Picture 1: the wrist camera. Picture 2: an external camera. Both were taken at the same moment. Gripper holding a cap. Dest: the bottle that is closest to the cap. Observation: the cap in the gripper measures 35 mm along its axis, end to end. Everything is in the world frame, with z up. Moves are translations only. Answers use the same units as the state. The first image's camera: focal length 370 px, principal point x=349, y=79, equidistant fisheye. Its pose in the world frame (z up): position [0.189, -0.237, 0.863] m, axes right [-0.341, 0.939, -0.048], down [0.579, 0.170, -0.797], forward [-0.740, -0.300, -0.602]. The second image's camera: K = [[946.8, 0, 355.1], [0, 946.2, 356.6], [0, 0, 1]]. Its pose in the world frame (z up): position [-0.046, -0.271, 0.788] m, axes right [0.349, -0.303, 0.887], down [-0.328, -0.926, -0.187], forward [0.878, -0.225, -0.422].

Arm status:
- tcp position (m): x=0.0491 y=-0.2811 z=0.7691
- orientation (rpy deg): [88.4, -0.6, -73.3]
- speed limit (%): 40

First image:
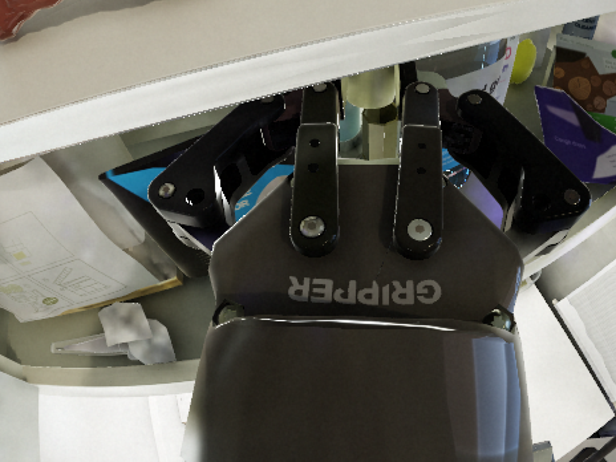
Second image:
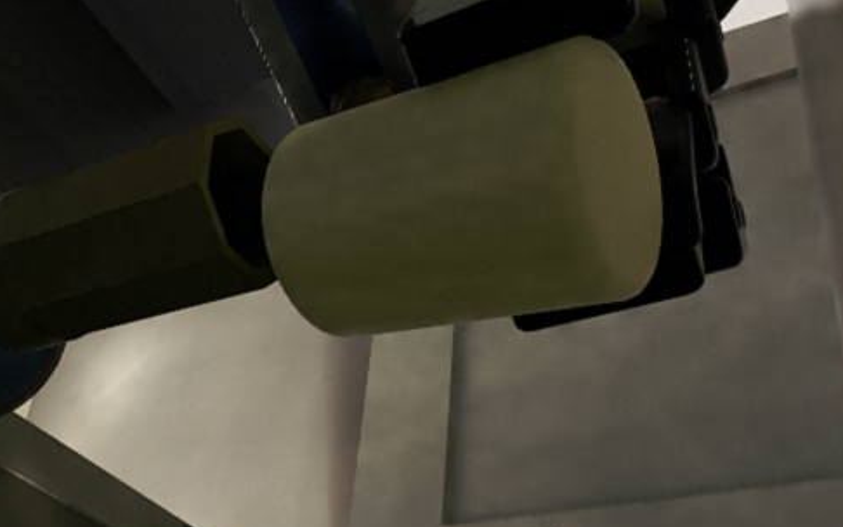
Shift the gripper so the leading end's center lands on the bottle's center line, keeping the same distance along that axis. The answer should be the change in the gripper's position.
x=0.0002 y=0.0060 z=0.0000
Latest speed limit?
40%
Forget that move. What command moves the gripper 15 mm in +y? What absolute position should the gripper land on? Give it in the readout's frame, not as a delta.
x=0.0491 y=-0.2661 z=0.7691
